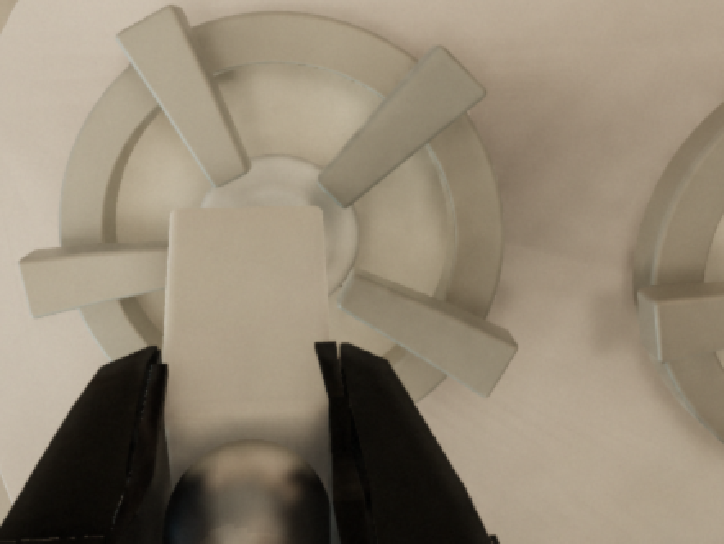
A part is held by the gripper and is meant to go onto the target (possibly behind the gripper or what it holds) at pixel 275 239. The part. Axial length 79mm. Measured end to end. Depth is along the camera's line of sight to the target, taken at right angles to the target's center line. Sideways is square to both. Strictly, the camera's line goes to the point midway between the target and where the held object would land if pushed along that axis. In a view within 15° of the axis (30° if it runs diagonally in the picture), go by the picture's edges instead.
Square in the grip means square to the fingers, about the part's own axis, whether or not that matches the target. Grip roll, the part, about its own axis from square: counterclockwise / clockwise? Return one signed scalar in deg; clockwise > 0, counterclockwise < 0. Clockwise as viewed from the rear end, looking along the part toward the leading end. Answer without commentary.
+1.3

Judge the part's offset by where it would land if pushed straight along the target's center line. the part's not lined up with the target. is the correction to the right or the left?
to the right

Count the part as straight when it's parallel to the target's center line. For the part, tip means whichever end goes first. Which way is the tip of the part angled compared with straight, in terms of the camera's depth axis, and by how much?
Toward the camera, 10.1°

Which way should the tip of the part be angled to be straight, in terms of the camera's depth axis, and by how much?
Away from the camera, 10.1°

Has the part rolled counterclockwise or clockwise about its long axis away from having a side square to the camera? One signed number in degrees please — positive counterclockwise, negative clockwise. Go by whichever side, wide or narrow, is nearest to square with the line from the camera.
+0.6

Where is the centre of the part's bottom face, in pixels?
[247, 270]

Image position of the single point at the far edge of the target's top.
[255, 292]

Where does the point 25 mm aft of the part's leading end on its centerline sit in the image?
[248, 337]

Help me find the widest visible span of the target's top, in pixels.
119

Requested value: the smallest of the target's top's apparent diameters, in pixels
113

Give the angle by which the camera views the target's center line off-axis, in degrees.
18.6

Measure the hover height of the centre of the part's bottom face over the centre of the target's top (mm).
26.3

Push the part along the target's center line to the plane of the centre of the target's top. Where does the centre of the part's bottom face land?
[261, 238]

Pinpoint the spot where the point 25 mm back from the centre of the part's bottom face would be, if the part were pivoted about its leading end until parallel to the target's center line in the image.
[230, 312]
